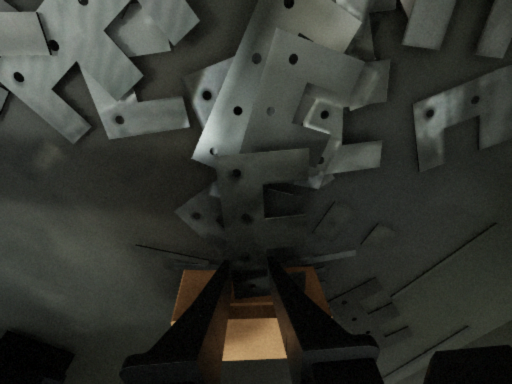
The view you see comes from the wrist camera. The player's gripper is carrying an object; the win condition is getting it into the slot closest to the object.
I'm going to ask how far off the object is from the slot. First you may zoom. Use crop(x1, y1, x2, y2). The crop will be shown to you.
crop(170, 140, 400, 370)
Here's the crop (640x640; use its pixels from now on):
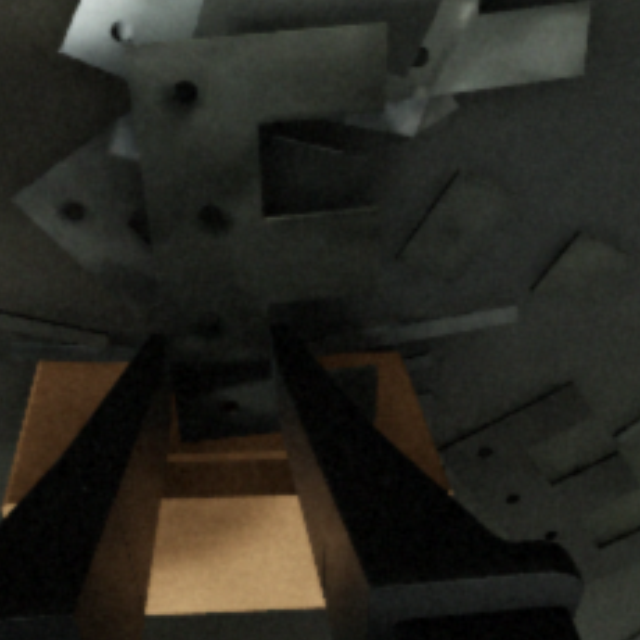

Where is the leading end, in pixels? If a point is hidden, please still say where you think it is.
[278, 430]

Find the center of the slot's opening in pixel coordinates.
[265, 455]

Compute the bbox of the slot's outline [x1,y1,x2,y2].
[165, 448, 364, 462]

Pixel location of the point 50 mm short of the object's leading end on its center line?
[269, 265]

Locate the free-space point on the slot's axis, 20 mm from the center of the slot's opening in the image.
[270, 396]

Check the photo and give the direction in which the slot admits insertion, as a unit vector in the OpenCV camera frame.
[-0.04, 0.89, 0.45]

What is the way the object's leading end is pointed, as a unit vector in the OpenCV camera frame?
[0.07, 0.89, 0.45]

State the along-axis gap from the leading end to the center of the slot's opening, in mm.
6.4 mm

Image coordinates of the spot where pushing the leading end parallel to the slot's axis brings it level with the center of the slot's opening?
[277, 448]

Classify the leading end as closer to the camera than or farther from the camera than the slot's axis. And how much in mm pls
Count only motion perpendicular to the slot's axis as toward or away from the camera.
farther, 2.5 mm

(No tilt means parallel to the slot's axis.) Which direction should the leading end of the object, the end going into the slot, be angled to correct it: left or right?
left

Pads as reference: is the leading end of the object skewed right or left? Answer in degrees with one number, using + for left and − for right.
0

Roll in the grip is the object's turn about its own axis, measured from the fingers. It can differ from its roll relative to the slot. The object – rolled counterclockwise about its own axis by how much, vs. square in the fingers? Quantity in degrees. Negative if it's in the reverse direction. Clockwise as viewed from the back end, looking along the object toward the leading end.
1
